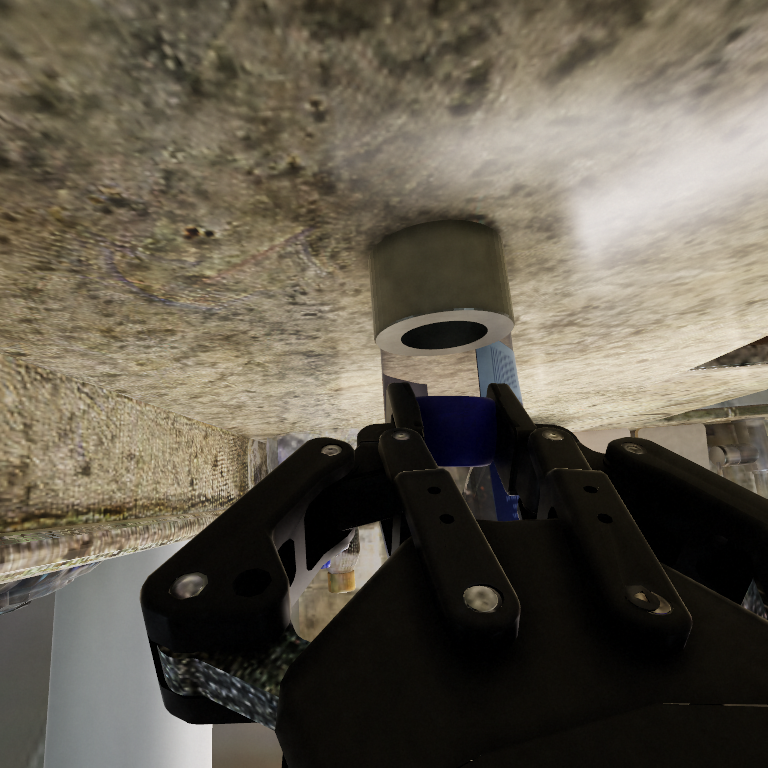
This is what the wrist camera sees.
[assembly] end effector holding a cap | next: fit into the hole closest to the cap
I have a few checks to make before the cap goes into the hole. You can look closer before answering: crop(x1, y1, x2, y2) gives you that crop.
crop(310, 240, 570, 500)
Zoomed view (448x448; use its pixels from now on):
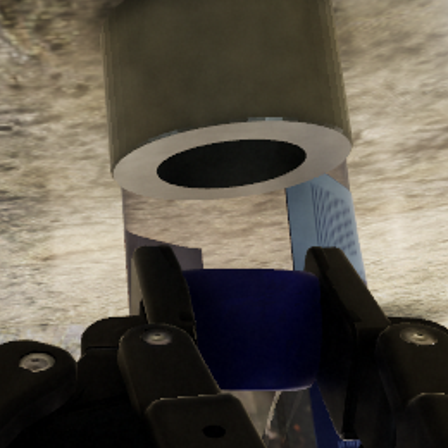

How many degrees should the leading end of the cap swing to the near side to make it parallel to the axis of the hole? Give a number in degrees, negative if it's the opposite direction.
-6

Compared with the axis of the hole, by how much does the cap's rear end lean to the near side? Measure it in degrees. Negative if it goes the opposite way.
-6

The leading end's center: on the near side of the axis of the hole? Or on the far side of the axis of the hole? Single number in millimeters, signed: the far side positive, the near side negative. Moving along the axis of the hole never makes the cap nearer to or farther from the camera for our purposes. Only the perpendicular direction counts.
-7.3

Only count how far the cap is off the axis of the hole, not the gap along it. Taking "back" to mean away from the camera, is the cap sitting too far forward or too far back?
too far forward

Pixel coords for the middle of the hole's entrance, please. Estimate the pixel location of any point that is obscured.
[230, 166]

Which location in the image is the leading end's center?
[242, 272]

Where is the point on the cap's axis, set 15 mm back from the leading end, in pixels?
[240, 347]

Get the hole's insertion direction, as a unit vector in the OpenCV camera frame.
[-0.08, -0.97, 0.22]

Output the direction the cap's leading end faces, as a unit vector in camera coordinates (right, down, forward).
[0.03, -0.99, 0.10]

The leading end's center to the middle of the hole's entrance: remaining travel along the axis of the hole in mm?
24.8 mm

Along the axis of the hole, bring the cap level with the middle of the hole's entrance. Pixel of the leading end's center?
[229, 155]

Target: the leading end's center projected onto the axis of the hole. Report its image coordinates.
[242, 278]

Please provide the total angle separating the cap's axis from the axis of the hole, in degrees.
10

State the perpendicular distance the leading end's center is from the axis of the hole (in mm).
7.3
